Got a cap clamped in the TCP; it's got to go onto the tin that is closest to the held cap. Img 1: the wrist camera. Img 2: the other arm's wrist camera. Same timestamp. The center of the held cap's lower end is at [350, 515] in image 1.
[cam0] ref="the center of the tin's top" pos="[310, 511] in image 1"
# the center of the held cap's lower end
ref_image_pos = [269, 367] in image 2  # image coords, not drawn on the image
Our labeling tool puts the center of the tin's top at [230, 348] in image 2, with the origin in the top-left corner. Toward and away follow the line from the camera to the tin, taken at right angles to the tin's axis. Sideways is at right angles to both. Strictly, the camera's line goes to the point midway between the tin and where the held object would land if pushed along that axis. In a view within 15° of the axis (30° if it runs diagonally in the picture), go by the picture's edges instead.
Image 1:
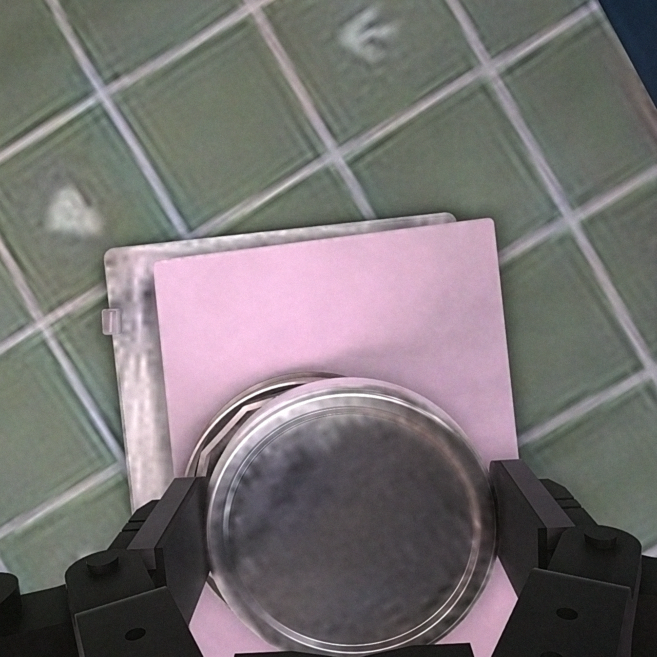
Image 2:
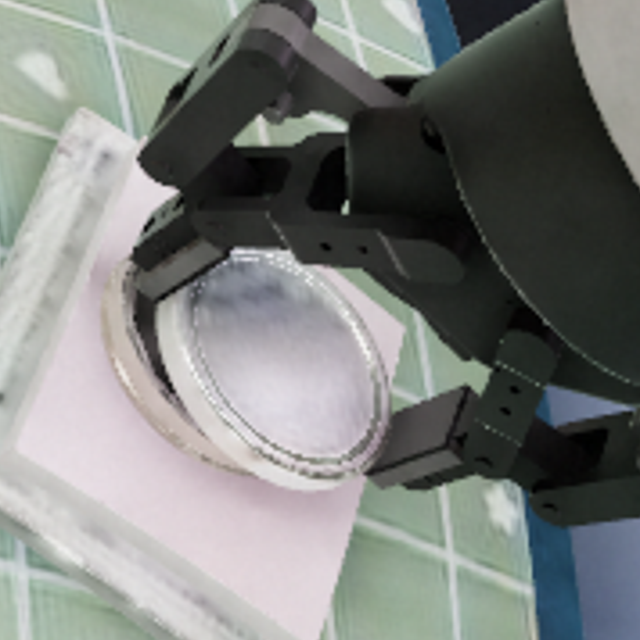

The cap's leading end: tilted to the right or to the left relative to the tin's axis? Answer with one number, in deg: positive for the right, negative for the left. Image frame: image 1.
-1
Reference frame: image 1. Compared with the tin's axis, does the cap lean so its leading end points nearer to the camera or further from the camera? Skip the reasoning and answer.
Nearer
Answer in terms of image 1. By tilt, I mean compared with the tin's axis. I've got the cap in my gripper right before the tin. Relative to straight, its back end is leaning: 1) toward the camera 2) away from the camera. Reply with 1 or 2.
2
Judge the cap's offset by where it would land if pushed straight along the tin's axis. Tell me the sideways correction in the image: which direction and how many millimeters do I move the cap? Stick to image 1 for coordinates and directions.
Left, 9.6 mm
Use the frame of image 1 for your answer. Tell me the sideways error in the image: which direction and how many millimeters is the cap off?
Right, 9.6 mm
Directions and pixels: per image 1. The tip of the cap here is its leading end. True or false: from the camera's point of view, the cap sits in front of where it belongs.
True
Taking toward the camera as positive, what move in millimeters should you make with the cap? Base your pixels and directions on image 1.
-1.3 mm
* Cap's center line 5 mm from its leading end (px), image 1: [350, 525]
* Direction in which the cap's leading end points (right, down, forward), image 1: [0.02, -0.13, 0.99]
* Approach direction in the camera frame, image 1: [0.03, -0.05, 1.00]
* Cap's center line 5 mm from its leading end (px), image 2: [280, 361]
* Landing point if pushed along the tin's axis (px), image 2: [260, 372]
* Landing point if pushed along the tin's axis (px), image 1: [350, 509]
